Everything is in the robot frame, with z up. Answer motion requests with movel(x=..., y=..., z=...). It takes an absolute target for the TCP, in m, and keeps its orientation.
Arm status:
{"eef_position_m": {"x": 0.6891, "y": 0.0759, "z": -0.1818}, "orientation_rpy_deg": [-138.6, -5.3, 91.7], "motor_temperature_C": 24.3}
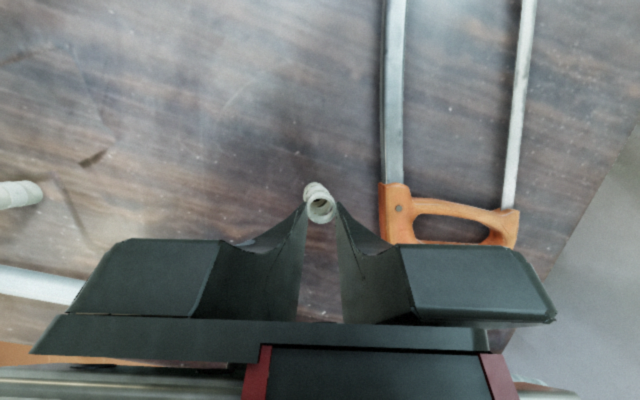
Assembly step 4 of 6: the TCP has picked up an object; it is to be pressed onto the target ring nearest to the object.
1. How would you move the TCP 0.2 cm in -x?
movel(x=0.6871, y=0.0759, z=-0.1818)
